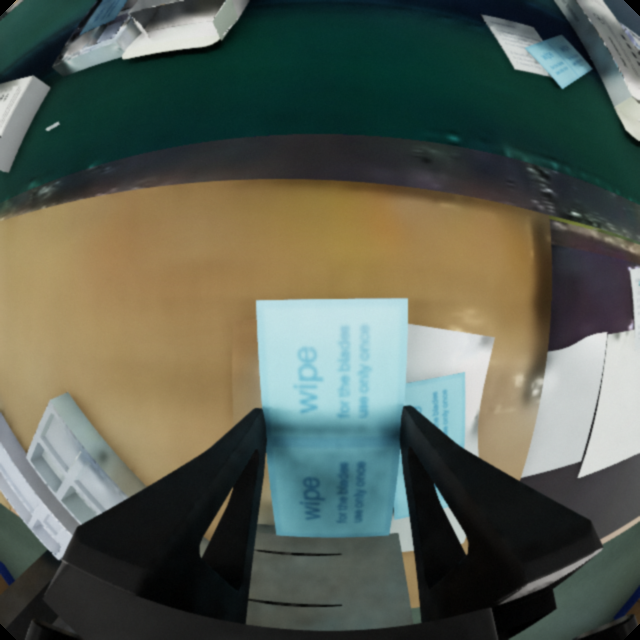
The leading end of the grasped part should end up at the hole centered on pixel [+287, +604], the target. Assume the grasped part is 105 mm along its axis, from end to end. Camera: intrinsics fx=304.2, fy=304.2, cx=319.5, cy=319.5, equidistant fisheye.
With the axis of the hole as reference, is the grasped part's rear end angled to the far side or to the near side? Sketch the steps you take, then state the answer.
Leading end at (332,537)
50 mm back along its center line: (333,448)
If it were straight, that would be at (332,462)
The difference has a component of 15.5 px to the far side
At about 1.83 px/mm, that's 15.5 / 1.83 = 8.5 mm
Its rear end leans asin(8.5 / 50) = 10° that way, so its leading end points to the near side
Answer: Far side

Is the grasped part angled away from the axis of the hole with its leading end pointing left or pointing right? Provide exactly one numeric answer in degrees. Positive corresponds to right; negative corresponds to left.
-2

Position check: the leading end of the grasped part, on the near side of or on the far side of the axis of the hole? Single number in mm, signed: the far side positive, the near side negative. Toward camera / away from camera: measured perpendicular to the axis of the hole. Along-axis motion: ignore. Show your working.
Leading end at (332,537), hole at (287,604)
Gap along the axis ≈ 31.0 mm
Pushed straight in, it lands at (333,565)
Its miss has a component of 33.7 px to the far side
Scale that way ≈ 1.63 px/mm
Offset = 33.7 / 1.63 = 20.7 mm
Answer: 20.7

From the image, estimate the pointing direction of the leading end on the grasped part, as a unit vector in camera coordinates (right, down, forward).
[0.02, 0.99, 0.12]

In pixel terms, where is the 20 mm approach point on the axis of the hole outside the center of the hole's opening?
(282,590)
